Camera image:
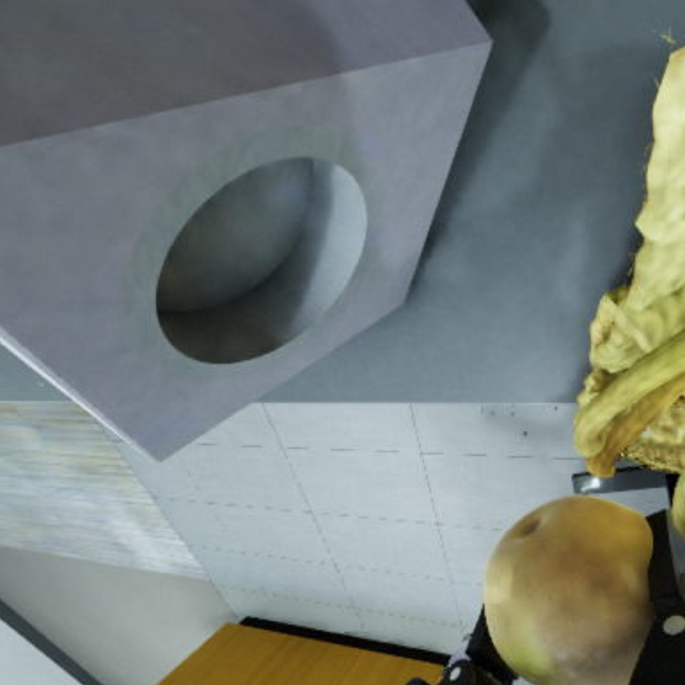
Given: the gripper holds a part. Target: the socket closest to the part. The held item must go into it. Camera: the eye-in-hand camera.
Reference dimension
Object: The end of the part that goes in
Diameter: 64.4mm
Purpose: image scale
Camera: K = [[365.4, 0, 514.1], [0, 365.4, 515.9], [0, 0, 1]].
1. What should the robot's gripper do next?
Tilt the part's tail end 6 deg right, pivoting on its leading end. Shift the part 8.3 mm farther from the camera. Then push it straight in.

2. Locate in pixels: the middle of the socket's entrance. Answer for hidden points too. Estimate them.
(279, 278)

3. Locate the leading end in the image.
(526, 525)

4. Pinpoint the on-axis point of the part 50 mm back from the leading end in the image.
(608, 629)

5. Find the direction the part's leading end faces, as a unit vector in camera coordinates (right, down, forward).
[-0.60, -0.76, -0.26]

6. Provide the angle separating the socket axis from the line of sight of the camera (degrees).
62 deg

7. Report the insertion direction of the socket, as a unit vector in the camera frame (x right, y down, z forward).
[-0.68, -0.69, -0.25]

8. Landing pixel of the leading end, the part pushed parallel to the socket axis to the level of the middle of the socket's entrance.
(266, 262)

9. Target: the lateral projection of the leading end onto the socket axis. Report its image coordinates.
(520, 521)
